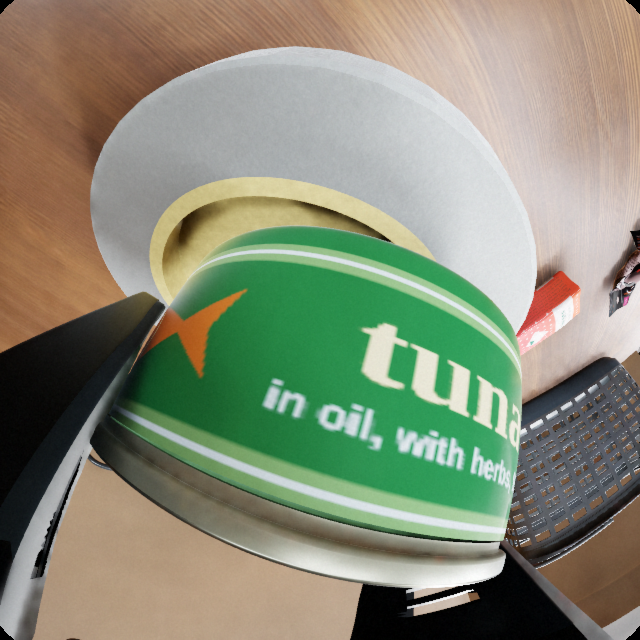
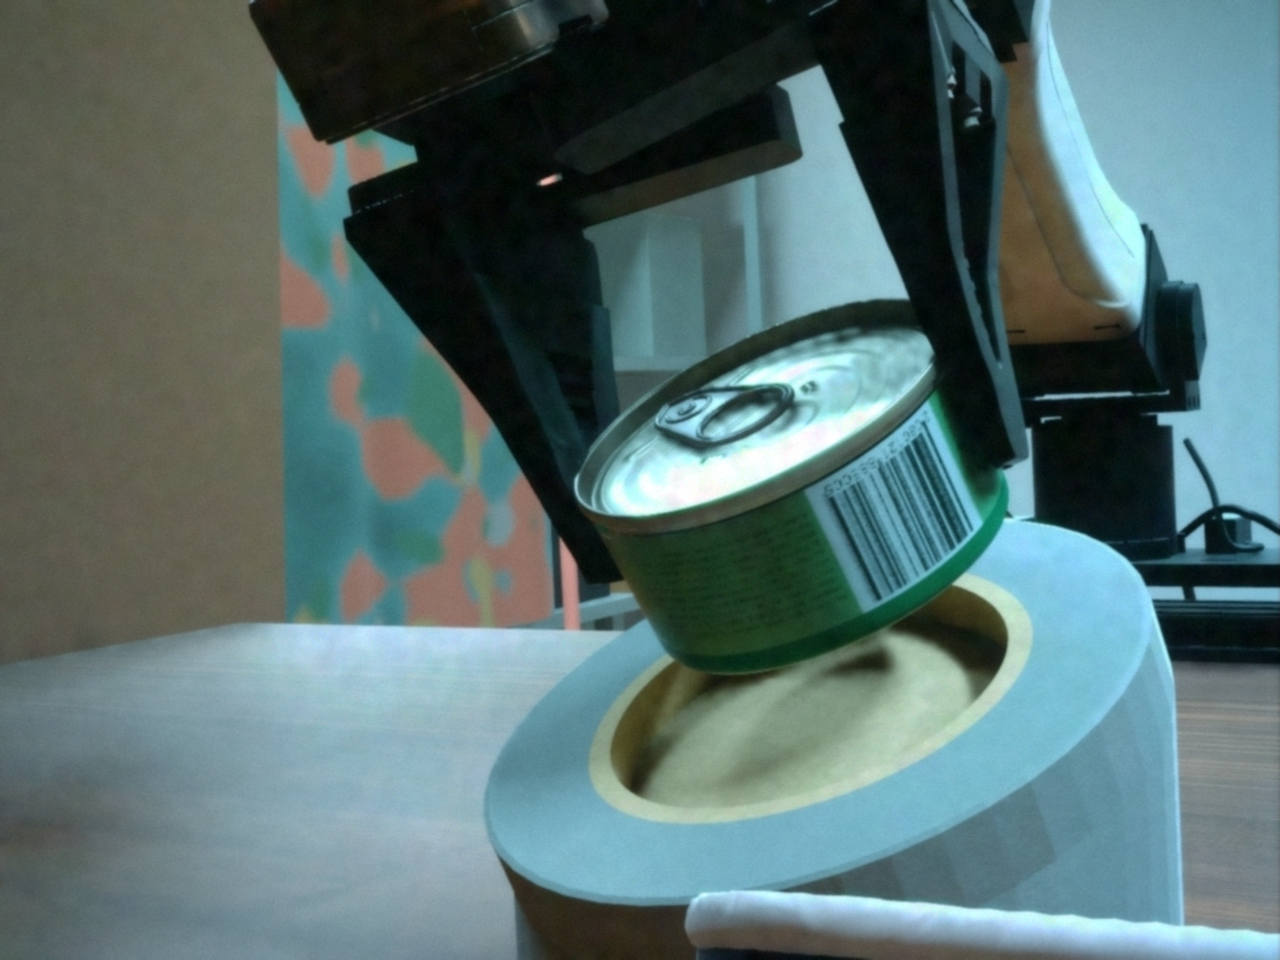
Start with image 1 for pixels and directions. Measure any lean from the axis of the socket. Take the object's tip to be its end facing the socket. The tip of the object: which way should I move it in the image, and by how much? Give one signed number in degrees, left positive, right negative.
6°
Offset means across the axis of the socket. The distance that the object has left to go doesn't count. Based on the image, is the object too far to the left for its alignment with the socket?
No
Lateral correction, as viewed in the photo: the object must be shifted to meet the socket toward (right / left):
Left
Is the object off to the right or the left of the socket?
It's off to the right.
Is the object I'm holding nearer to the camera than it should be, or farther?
It's nearer than it should be.
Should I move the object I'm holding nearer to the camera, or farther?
I should move it farther.
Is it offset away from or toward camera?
Toward
